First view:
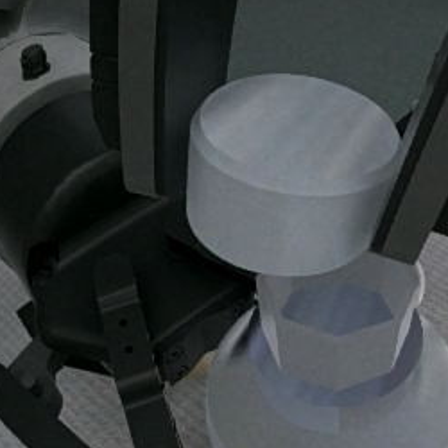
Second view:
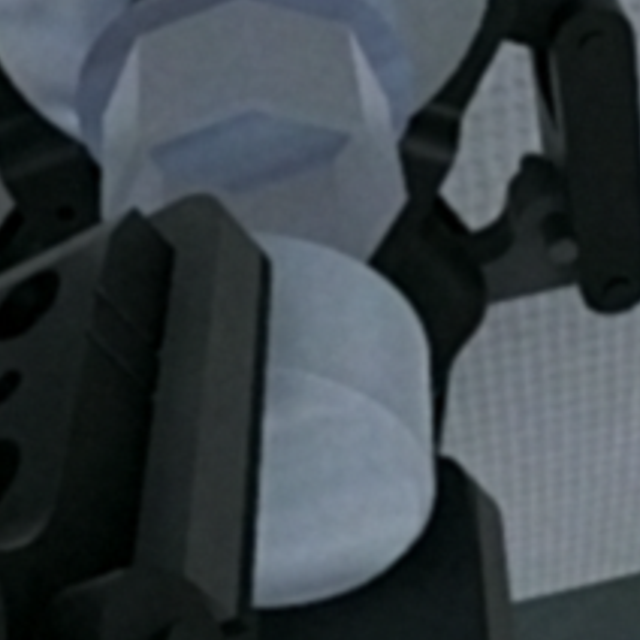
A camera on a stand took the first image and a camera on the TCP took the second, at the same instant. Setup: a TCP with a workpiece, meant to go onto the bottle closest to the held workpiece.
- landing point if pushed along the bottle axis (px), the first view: (283, 231)
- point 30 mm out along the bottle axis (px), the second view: (282, 513)
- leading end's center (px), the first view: (282, 205)
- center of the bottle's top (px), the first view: (337, 277)
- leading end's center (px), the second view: (253, 363)
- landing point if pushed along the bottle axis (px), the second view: (249, 314)
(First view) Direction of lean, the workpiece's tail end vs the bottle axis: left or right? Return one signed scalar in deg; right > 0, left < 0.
10
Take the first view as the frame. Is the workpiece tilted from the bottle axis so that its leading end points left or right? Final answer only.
left
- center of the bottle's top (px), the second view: (254, 211)
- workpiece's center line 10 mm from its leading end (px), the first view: (293, 156)
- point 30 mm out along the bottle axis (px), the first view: (349, 108)
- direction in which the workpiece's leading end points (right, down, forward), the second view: [0.03, -0.52, 0.86]
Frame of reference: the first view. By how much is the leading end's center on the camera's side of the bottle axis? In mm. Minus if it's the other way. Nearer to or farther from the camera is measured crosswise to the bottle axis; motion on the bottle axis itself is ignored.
-11
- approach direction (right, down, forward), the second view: [-0.09, -0.62, 0.78]
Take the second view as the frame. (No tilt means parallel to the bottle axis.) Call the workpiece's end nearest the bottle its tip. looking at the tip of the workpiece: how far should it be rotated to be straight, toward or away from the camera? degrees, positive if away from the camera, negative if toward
-8°
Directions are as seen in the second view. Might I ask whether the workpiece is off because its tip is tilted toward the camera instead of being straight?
No
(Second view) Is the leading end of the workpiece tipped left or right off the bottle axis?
right
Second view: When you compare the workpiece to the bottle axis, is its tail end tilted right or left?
left
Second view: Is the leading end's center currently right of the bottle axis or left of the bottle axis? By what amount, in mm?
1 mm left
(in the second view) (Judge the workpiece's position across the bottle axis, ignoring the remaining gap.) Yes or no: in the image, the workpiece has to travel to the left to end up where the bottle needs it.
No
